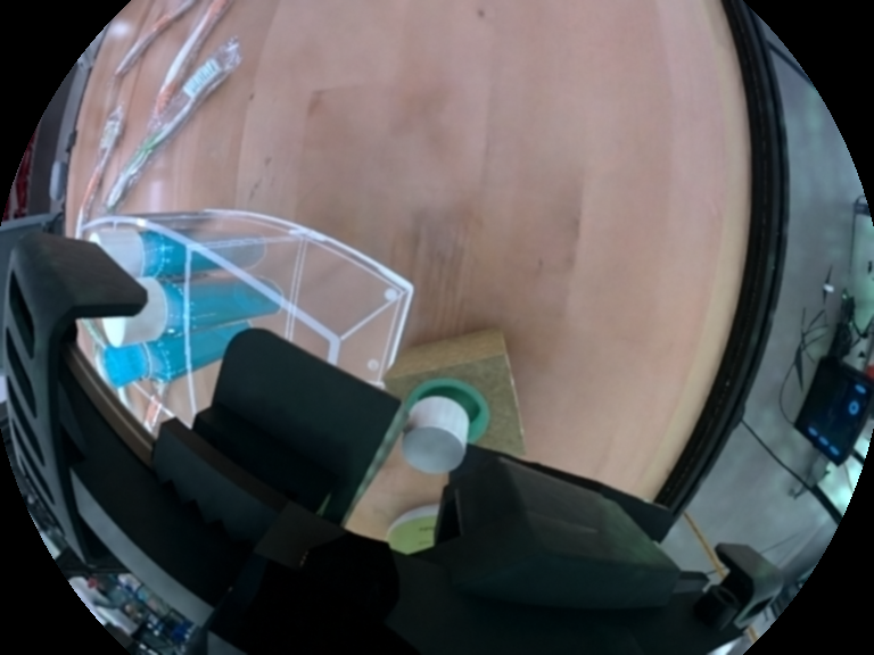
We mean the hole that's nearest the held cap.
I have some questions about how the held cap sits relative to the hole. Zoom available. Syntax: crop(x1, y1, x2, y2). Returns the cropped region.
crop(370, 340, 520, 490)
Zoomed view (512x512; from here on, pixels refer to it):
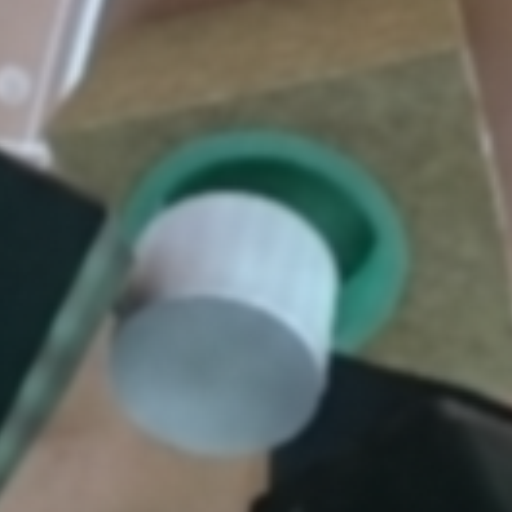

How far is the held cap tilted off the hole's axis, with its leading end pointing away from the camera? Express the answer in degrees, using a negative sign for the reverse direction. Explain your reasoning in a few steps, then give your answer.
If it were straight, the held cap would be seen about 35° from end-on
It's seen about 36° from end-on
Its tail end leans 36 - 35 = 1° farther from the camera, so its leading end points closer to the camera
=> -1

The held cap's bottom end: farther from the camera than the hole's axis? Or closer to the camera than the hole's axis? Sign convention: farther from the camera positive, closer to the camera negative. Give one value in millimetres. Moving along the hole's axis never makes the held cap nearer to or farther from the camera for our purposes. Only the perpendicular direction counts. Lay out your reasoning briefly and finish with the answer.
Leading end at (234, 278), hole at (261, 259)
Gap along the axis ≈ 7.6 mm
Pushed straight in, it lands at (242, 243)
Its miss has a component of 11.8 px closer to the camera
Scale that way ≈ 6.91 px/mm
Offset = 11.8 / 6.91 = 1.7 mm
=> -1.7

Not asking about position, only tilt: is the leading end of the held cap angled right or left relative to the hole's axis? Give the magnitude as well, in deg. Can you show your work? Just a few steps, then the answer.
Leading end at (234, 278)
10 mm back along its center line: (222, 331)
If it were straight, that would be at (221, 329)
The difference has a component of 2.3 px right
At about 9.5 px/mm, that's 2.3 / 9.5 = 0.2 mm
Its tail end leans asin(0.2 / 10) = 1° that way, so its leading end points left
=> 1° left

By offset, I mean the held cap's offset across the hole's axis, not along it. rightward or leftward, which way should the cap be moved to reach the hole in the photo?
rightward

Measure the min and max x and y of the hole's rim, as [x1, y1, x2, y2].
[145, 155, 380, 352]

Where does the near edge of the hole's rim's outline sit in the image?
(285, 158)

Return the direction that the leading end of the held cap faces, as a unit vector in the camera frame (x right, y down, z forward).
[0.12, -0.31, 0.94]

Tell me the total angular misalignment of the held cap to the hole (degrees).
2
